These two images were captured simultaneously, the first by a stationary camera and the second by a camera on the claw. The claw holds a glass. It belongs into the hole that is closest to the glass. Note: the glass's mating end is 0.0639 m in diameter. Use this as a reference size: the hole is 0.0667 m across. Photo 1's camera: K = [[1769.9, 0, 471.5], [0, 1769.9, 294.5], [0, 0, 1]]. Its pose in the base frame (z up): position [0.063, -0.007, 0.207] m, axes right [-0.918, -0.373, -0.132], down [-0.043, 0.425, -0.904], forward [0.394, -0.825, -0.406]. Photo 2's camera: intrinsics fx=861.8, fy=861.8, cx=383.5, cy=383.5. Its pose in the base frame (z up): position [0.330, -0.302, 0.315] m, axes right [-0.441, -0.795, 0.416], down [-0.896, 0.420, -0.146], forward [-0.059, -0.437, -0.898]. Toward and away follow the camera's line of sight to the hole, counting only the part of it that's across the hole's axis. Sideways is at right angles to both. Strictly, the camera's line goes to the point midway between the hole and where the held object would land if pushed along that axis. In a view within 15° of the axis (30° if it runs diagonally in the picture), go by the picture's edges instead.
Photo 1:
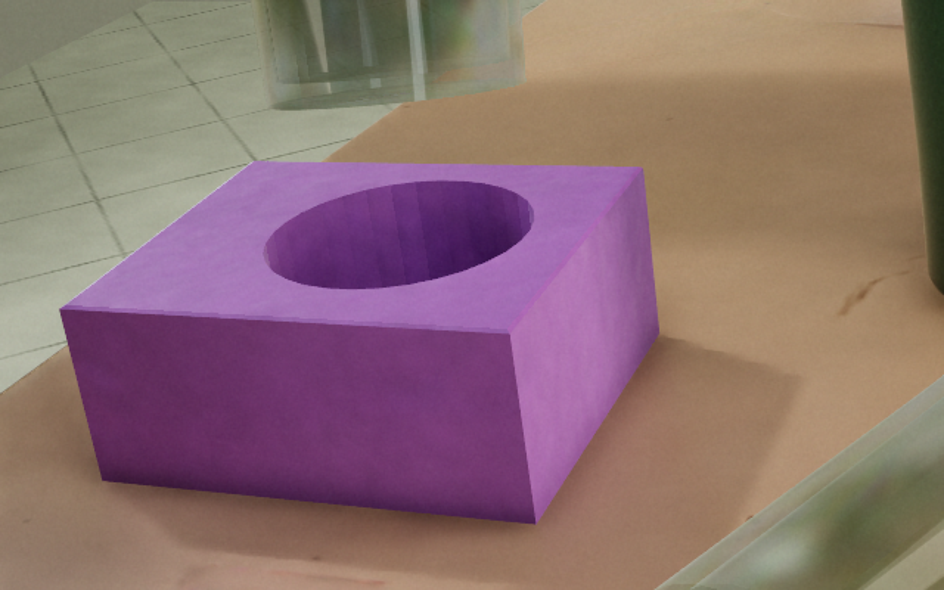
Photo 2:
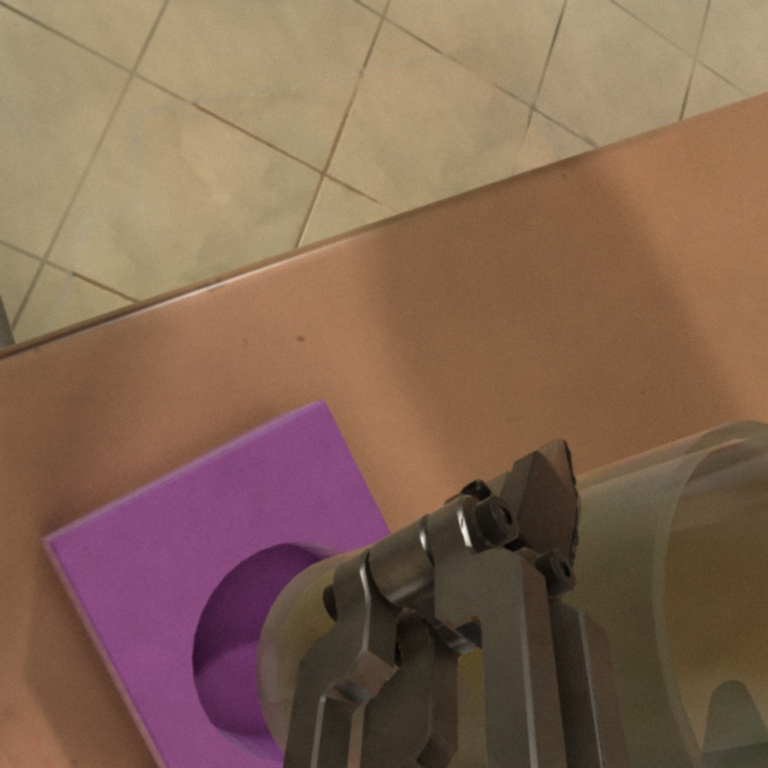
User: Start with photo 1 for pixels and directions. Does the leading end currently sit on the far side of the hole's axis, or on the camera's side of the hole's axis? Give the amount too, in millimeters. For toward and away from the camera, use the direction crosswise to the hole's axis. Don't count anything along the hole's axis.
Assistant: far side, 2.4 mm
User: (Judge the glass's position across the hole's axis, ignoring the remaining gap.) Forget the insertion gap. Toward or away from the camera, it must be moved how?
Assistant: Toward the camera
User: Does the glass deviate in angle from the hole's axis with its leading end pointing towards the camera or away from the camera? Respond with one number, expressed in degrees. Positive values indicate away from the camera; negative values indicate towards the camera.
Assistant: -13.3
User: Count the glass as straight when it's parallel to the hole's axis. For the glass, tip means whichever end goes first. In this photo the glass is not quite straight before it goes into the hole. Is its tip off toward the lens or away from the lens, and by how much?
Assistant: Toward the lens, 13.3°
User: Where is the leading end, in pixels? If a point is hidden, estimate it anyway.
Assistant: (396, 93)
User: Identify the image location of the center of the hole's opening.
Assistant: (398, 231)
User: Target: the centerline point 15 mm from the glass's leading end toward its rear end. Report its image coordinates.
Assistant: (390, 30)
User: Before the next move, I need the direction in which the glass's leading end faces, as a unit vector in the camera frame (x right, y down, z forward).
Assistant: [0.10, 0.98, 0.18]
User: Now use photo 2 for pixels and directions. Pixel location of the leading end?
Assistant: (355, 666)
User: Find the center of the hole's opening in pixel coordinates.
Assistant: (298, 649)
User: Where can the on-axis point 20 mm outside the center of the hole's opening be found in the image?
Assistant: (320, 658)
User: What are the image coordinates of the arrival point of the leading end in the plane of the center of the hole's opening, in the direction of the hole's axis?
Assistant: (314, 650)
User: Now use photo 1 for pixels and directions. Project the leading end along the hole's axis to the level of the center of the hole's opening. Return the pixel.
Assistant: (417, 224)
